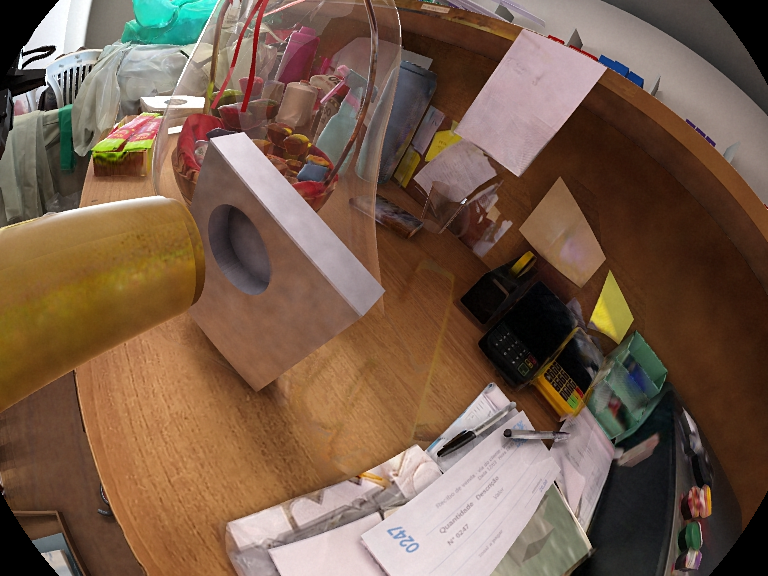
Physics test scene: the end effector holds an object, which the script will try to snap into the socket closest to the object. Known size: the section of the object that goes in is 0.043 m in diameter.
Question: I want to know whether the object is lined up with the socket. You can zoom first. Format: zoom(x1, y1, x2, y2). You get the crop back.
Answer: zoom(40, 30, 410, 400)
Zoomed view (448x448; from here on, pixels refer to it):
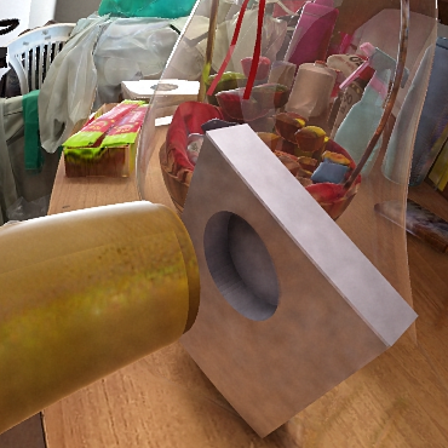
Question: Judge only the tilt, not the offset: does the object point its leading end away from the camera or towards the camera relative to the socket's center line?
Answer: Away
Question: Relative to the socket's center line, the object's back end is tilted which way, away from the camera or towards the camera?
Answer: Towards
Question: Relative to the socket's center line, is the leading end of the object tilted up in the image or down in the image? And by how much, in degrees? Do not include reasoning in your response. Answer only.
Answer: Down, 10 degrees
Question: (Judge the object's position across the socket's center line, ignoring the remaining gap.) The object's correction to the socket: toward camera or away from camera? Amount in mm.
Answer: Away from camera, 15.0 mm.
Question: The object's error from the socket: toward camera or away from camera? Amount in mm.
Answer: Toward camera, 15.0 mm.
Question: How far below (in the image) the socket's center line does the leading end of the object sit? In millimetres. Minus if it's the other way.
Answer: -11.7
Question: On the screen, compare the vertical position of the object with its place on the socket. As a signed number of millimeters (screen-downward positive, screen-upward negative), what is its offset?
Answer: -11.7 mm
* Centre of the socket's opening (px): (237,268)
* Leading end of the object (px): (161,271)
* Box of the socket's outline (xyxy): [203, 210, 279, 320]
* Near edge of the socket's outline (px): (269,254)
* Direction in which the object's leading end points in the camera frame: [0.32, -0.29, 0.90]
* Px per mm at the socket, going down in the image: 2.5
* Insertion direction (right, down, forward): [0.43, -0.48, 0.77]
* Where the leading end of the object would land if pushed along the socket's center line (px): (244,230)
